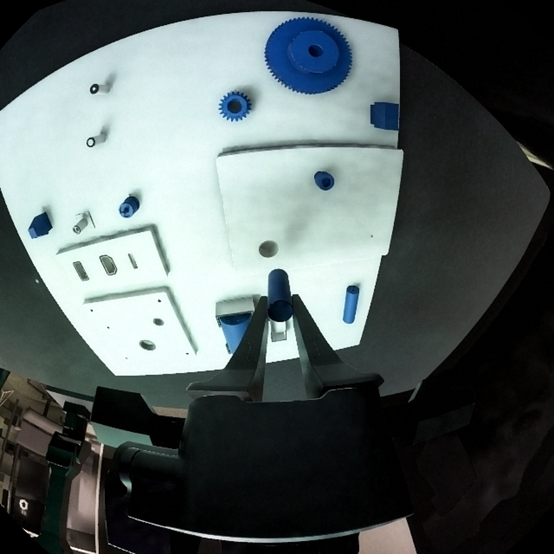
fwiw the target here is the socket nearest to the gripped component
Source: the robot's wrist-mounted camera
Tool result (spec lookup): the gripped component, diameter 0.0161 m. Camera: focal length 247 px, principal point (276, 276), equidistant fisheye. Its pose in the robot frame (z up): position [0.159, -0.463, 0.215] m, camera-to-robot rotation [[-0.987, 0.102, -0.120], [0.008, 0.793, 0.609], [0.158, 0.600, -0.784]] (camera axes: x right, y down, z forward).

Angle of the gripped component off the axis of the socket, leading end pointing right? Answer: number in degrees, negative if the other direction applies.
4.8

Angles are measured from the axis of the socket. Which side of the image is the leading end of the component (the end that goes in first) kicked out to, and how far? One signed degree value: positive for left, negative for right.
-4.8°

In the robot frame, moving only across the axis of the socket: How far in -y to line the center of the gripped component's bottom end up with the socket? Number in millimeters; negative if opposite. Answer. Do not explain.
11.5

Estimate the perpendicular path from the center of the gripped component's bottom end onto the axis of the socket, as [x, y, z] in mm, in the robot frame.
[3.7, -11.5, 0.0]

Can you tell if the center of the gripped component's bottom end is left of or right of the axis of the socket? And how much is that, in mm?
1.4 mm right

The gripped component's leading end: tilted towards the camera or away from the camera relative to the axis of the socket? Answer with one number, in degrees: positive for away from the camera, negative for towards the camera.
13.9

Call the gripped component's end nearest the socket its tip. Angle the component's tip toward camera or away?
toward

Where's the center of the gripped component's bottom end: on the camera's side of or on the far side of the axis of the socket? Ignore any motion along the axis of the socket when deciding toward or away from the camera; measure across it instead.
Far side

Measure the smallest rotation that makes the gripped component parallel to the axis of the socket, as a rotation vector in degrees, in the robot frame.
[-13, -7, 0]

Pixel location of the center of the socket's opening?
(268, 249)

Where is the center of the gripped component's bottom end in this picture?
(278, 277)

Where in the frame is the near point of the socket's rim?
(266, 240)

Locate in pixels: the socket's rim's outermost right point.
(278, 246)

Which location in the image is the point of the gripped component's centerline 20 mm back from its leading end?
(279, 289)

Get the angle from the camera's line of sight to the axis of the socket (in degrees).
31.7

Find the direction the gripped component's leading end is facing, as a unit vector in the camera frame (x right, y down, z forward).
[-0.02, -0.42, 0.91]

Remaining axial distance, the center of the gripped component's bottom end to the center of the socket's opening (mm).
25.4 mm

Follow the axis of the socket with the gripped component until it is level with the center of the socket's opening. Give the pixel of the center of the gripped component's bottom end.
(273, 260)

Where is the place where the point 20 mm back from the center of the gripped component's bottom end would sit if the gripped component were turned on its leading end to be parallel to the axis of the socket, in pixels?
(282, 294)
